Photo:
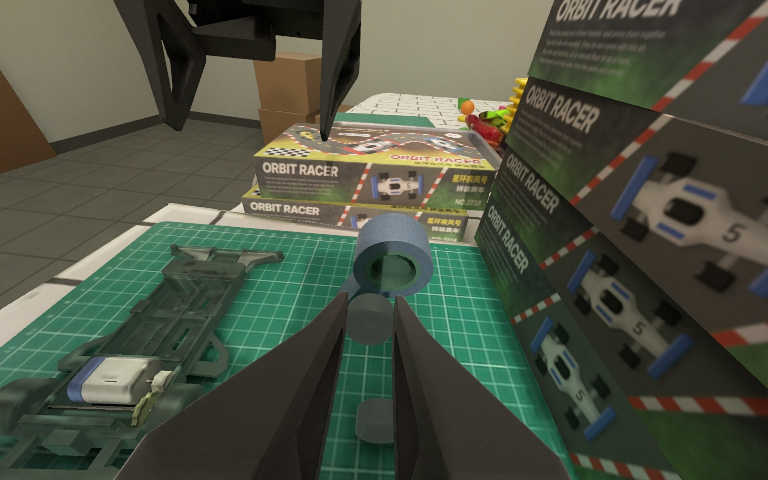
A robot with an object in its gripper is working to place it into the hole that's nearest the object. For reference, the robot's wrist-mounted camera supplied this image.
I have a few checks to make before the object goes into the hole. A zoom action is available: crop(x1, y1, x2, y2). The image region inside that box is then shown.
crop(300, 210, 450, 360)
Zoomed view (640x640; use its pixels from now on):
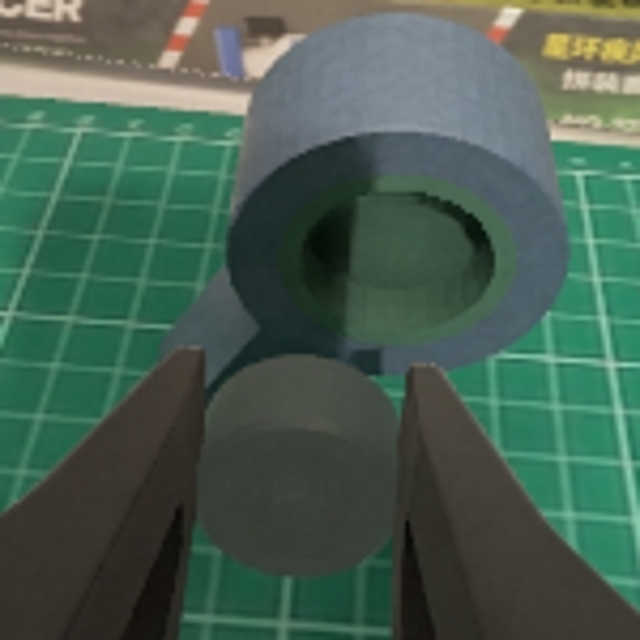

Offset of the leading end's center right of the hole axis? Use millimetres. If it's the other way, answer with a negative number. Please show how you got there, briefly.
Leading end at [302, 430], hole at [397, 265]
Gap along the axis ≈ 23.5 mm
Pushed straight in, it lands at [313, 274]
Its miss has a component of 83.7 px left
Scale that way ≈ 8.15 px/mm
Offset = 83.7 / 8.15 = 10.3 mm
Answer: -10.3

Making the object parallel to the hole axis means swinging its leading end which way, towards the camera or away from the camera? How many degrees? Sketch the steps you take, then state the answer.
If it were straight, the object would be seen about 52° from end-on
It's seen about 41° from end-on
Its back end leans 52 - 41 = 11° towards the camera, so its leading end points away from the camera
Answer: Towards, 11°

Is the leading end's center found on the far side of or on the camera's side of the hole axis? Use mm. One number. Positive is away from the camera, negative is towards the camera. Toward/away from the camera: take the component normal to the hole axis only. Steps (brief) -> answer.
Leading end at [302, 430], hole at [397, 265]
Gap along the axis ≈ 23.5 mm
Pushed straight in, it lands at [313, 274]
Its miss has a component of 12.0 px away from the camera
Scale that way ≈ 5.86 px/mm
Offset = 12.0 / 5.86 = 2.0 mm
Answer: 2.0
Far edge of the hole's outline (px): [393, 332]
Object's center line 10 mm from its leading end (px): [297, 498]
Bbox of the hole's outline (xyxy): [300, 191, 494, 331]
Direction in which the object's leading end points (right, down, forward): [0.01, -0.44, 0.90]
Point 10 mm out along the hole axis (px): [398, 325]
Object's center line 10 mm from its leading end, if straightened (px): [297, 512]
